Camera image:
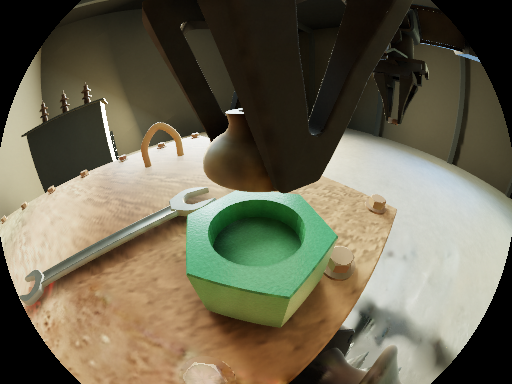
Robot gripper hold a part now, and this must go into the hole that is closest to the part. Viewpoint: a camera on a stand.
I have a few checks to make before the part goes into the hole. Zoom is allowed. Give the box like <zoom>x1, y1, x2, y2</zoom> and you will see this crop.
<zoom>160, 120, 340, 300</zoom>
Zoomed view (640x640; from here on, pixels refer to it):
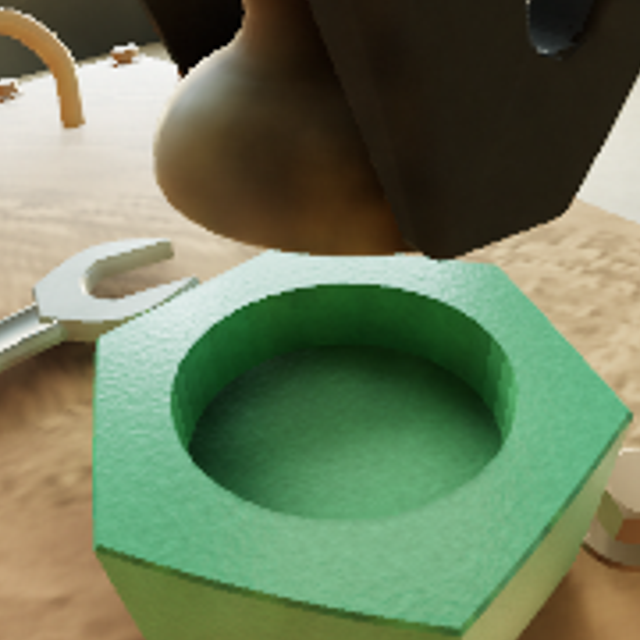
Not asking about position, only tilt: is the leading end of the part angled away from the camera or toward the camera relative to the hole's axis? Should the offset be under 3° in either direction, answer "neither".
neither
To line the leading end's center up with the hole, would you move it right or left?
left
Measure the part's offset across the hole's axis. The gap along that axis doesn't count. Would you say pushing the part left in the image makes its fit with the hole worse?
No
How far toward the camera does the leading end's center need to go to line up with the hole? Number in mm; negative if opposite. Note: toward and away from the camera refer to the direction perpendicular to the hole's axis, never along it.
1
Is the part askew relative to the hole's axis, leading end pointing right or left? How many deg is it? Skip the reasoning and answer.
right, 1°
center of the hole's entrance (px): [343, 378]
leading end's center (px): [363, 159]
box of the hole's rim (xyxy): [171, 283, 518, 519]
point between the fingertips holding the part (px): [339, 144]
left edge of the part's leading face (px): [167, 169]
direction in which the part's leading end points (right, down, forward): [0.04, 0.85, 0.53]
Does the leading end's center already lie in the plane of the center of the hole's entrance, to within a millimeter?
no
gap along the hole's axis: 30 mm
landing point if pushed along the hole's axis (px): [365, 374]
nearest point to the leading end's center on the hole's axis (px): [336, 162]
